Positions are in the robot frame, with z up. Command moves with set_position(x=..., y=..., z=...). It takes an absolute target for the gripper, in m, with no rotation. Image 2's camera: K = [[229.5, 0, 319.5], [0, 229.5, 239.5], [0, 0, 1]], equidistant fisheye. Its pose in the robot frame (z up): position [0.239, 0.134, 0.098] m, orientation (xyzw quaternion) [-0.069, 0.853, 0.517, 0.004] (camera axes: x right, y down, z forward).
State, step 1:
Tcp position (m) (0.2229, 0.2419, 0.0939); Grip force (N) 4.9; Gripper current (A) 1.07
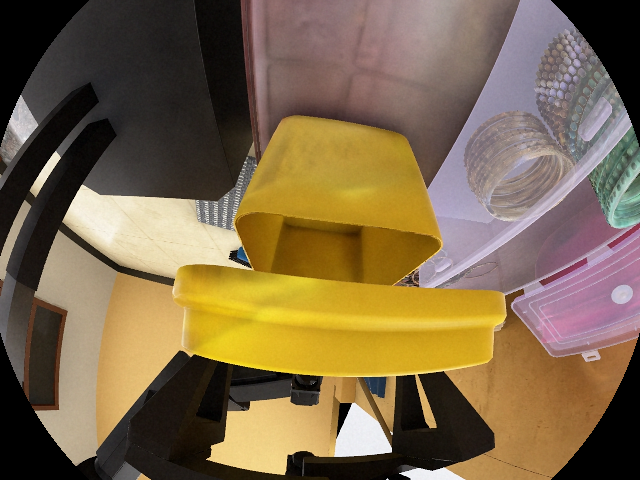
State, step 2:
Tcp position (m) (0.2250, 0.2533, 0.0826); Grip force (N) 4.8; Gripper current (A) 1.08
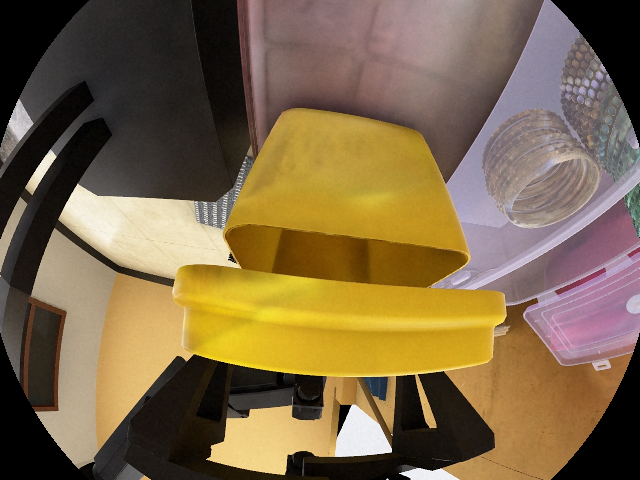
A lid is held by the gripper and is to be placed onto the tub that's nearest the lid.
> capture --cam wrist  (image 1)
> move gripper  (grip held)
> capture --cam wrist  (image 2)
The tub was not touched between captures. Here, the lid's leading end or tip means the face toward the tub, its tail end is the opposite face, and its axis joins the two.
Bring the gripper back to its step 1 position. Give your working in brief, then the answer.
Now at (0.2250, 0.2533, 0.0826)
Move by (-0.0021, -0.0114, 0.0113)
x: 0.2250 - 0.0021 = 0.2229
y: 0.2533 - 0.0114 = 0.2419
z: 0.0826 + 0.0113 = 0.0939
Answer: set_position(x=0.2229, y=0.2419, z=0.0939)
